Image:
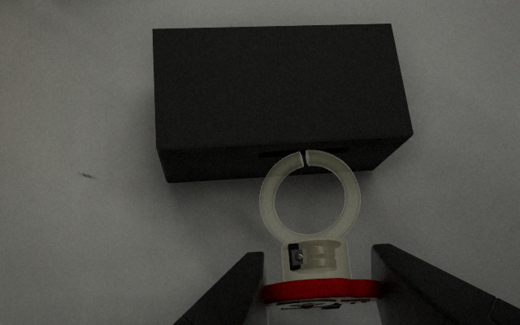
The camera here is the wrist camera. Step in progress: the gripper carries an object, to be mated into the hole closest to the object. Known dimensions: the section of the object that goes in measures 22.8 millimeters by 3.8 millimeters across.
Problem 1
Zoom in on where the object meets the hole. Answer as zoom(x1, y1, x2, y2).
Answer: zoom(200, 55, 470, 325)
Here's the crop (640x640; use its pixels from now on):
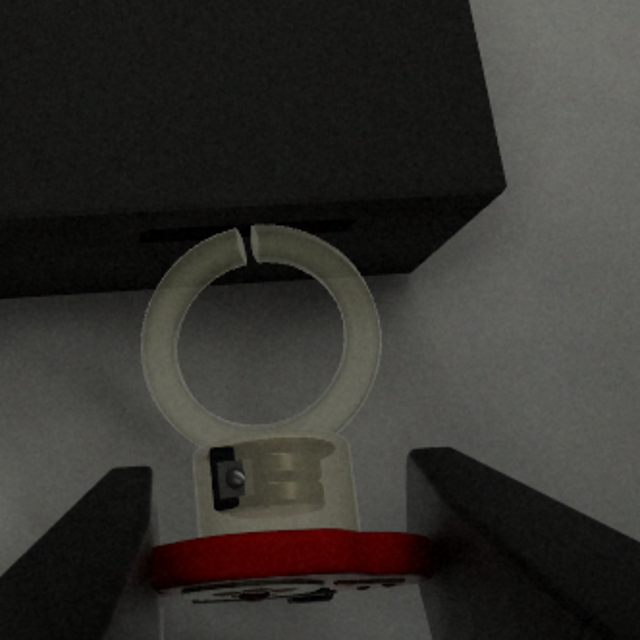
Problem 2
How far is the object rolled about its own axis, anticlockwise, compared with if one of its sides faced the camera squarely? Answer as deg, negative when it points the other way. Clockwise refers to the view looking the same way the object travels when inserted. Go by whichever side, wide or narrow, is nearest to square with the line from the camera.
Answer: 10
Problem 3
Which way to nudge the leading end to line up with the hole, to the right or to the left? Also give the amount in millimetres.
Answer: 0 mm
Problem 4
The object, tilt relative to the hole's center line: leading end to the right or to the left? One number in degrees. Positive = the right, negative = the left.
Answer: 1
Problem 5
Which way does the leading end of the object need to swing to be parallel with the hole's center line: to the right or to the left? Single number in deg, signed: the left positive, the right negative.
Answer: 1
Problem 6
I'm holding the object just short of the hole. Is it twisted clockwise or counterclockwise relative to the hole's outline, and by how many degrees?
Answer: Counterclockwise, 23 degrees.
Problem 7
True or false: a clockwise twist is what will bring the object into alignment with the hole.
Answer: True
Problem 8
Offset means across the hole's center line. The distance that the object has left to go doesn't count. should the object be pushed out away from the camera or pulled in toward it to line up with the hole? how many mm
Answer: pushed out away from the camera, 10 mm
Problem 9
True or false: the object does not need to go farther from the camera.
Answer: False
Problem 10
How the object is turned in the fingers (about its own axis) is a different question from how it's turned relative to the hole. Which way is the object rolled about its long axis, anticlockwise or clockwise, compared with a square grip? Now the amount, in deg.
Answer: Anticlockwise, 14°
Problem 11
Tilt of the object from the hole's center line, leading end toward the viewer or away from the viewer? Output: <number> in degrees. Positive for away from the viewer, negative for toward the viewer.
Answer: 4
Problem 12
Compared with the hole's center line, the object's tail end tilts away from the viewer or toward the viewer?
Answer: Toward
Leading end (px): (246, 230)
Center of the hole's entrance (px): (247, 230)
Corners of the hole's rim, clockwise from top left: (142, 230), (358, 217), (347, 231), (138, 243)
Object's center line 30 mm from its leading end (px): (279, 541)
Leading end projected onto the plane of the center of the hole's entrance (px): (242, 201)
